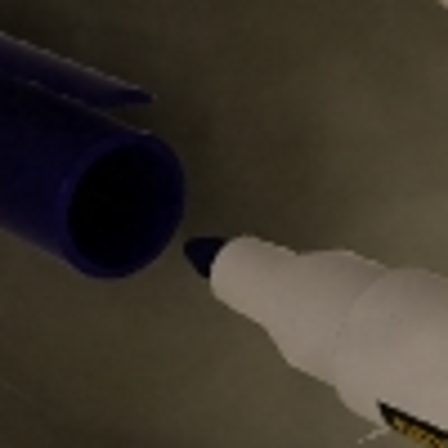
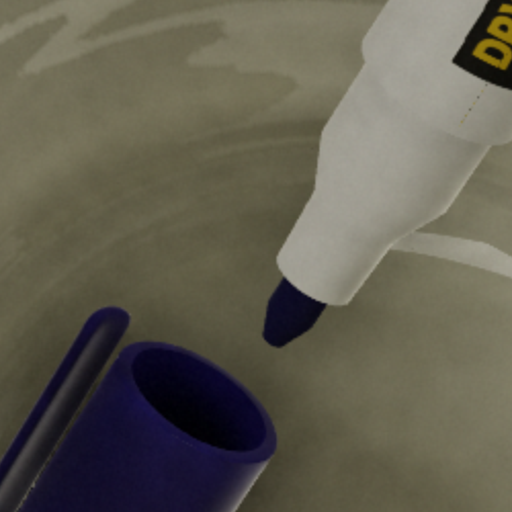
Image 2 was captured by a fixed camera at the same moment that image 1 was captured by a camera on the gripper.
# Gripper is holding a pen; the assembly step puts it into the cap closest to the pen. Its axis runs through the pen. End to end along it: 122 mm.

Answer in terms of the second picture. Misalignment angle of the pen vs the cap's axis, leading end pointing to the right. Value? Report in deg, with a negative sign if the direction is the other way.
0
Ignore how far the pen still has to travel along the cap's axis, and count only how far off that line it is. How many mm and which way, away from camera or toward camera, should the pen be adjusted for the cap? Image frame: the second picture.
1 mm toward the camera.
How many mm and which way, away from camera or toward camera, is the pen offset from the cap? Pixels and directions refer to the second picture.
1 mm away from the camera.
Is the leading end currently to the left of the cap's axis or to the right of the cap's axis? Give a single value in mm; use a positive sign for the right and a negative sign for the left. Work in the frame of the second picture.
2
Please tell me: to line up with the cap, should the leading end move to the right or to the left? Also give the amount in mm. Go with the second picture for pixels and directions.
left, 2 mm
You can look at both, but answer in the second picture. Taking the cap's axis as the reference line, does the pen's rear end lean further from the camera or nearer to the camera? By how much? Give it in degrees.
0°
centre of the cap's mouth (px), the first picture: [124, 207]
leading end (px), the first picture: [188, 246]
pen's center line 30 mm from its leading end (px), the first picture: [403, 347]
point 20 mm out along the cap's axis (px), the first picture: [260, 272]
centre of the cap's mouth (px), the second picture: [198, 400]
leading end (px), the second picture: [269, 344]
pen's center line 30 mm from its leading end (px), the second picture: [448, 73]
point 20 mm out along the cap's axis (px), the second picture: [315, 223]
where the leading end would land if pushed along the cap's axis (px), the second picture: [225, 410]
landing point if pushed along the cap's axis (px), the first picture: [138, 222]
